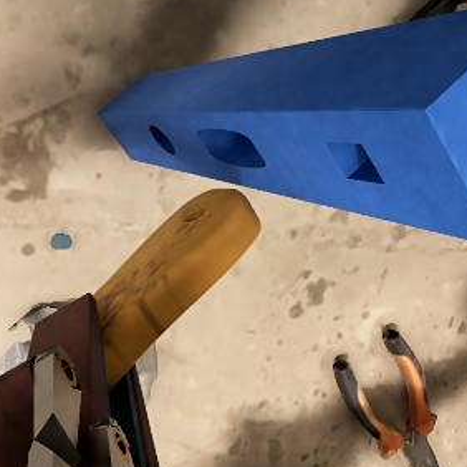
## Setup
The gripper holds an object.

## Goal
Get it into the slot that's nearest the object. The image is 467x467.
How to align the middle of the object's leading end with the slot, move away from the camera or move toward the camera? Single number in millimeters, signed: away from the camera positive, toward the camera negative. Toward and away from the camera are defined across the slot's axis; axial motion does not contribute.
-6
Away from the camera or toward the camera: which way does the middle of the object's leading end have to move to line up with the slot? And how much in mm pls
6 mm toward
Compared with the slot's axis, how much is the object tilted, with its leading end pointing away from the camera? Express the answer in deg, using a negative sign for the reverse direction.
+16
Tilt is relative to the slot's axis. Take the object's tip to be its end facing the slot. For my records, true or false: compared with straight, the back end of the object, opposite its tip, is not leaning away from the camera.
True
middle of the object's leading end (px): (234, 203)
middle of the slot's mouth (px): (228, 147)
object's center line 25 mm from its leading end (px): (191, 246)
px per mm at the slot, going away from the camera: 1.0
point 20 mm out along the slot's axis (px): (188, 182)
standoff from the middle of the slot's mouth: 11 mm
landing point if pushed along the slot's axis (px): (255, 184)
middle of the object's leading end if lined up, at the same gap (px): (206, 167)
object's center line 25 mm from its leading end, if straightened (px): (184, 247)
